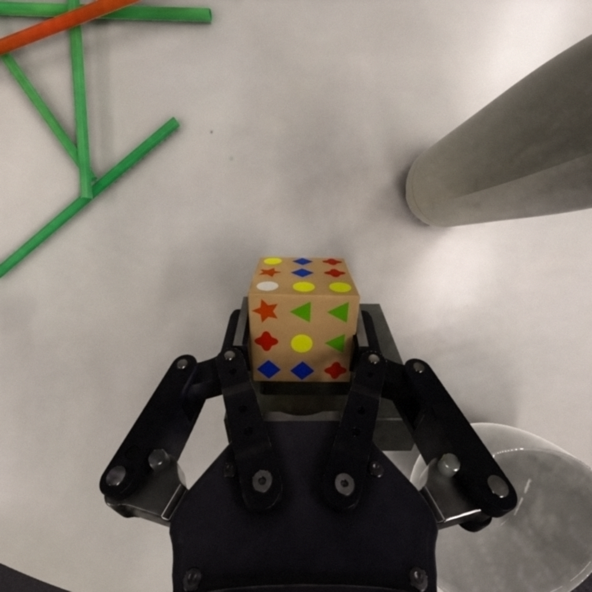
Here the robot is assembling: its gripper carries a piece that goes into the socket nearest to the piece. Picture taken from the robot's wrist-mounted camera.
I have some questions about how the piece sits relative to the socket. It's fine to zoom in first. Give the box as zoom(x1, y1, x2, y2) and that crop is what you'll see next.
zoom(230, 230, 430, 430)
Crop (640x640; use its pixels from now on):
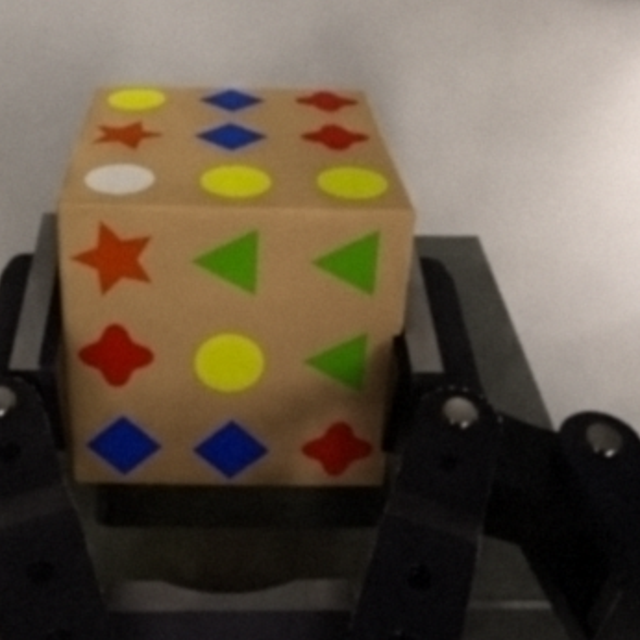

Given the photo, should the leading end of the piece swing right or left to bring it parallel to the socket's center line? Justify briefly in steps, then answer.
Leading end at (227, 393)
50 mm back along its center line: (229, 161)
If it were straight, that would be at (236, 183)
The difference has a component of 8.2 px left
At about 5.88 px/mm, that's 8.2 / 5.88 = 1.4 mm
Its tail end leans asin(1.4 / 50) = 2° that way, so its leading end points right
Final answer: left

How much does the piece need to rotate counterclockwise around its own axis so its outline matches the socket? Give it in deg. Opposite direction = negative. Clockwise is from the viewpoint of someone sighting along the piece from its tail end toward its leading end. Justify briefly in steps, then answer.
Across its leading end, its midline runs from (92, 393) to (361, 393)
Matched to the socket, that would run from (92, 394) to (361, 392)
So it's rolled about 1° clockwise
Final answer: 1

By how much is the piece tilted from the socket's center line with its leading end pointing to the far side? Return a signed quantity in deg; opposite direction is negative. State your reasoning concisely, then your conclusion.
If it were straight, the piece would be seen about 44° from end-on
It's seen about 52° from end-on
Its tail end leans 52 - 44 = 8° to the far side, so its leading end points to the near side
Final answer: -8

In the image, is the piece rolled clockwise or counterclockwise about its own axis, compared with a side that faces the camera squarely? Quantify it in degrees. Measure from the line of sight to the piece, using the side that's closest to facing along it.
1° counterclockwise

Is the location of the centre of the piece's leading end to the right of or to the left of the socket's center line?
left

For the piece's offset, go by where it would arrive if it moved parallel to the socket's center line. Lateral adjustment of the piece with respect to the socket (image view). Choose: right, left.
Right

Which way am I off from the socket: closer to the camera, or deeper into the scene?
Closer to the camera.
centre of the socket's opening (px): (241, 410)
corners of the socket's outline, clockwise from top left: (114, 316), (357, 318), (400, 527), (93, 527)
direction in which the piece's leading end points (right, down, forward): [0.00, 0.89, 0.45]
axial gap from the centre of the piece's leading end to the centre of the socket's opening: 7.7 mm
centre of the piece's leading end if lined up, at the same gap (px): (242, 383)
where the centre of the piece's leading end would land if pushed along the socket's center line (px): (226, 420)
